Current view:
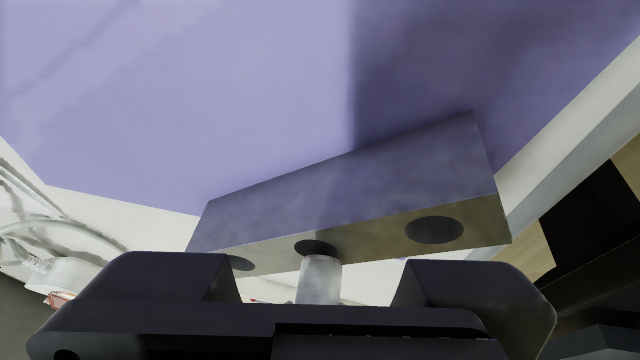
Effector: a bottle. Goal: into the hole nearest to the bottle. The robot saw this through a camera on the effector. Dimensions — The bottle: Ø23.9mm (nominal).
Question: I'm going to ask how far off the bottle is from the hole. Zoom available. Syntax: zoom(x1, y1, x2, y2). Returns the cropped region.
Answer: zoom(260, 210, 380, 330)
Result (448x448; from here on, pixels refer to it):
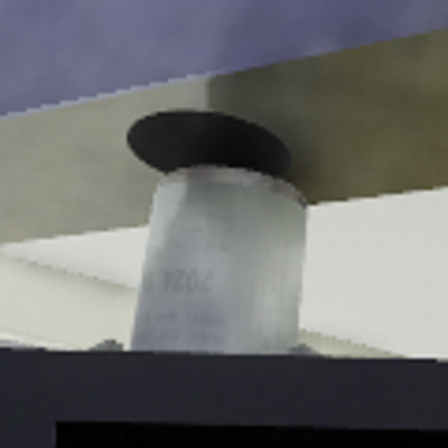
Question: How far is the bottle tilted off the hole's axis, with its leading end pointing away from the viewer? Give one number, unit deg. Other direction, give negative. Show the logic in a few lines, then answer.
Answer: If it were straight, the bottle would be seen about 66° from end-on
It's seen about 73° from end-on
Its rear end leans 73 - 66 = 7° away from the viewer, so its leading end points toward the viewer
Final answer: -7
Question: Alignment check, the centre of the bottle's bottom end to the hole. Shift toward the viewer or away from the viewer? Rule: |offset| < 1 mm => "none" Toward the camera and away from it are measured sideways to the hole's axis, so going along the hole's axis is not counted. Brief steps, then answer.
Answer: Leading end at x=233, y=188, hole at x=208, y=150
Gap along the axis ≈ 1.8 mm
Pushed straight in, it lands at x=235, y=178
Its miss has a component of 22.6 px away from the viewer
Scale that way ≈ 2.81 px/mm
Offset = 22.6 / 2.81 = 8.0 mm
Final answer: toward
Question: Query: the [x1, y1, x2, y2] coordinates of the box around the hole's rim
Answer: [126, 110, 291, 187]
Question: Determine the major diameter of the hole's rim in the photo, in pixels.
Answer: 166 px
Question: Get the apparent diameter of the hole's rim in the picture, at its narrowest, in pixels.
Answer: 73 px
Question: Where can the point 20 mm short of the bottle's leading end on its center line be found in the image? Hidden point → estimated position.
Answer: x=216, y=323
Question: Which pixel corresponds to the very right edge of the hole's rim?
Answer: x=290, y=164
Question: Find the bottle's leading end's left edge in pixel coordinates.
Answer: x=159, y=178
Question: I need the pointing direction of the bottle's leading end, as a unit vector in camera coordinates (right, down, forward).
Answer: [0.13, -0.83, 0.54]
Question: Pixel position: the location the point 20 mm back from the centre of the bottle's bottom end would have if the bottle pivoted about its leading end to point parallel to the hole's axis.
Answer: x=214, y=319
